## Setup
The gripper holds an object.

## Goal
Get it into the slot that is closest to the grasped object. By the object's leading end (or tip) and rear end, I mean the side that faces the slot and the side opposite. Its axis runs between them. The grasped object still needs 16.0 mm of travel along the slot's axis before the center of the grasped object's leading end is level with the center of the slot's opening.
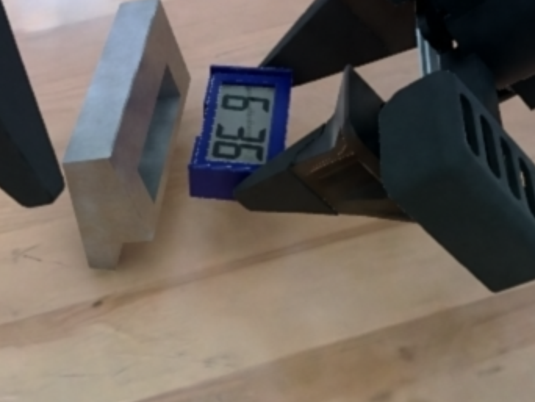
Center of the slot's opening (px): x=161, y=130
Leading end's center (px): x=199, y=127
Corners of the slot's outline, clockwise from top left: x=166, y=61, x=181, y=96, x=154, y=205, x=137, y=170
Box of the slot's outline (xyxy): [137, 61, 181, 205]
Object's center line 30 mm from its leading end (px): x=275, y=133
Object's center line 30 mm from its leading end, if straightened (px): x=273, y=118
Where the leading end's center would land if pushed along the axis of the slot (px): x=162, y=132
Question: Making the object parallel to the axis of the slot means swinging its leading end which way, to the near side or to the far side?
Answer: Far side
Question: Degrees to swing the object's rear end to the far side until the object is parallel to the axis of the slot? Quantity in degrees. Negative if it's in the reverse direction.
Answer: -10
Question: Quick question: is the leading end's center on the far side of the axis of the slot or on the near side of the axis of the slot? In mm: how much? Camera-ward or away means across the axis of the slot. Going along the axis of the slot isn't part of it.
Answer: Far side, 1.5 mm
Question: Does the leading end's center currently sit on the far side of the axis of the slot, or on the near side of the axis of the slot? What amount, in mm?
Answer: Far side, 1.5 mm
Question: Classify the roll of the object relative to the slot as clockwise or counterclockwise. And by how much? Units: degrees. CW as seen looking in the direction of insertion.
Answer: Clockwise, 1 deg
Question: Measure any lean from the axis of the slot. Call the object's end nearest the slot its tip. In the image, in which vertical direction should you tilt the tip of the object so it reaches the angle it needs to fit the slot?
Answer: Down
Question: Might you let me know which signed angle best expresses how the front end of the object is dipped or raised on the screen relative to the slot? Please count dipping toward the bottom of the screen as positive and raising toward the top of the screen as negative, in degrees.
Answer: -11°
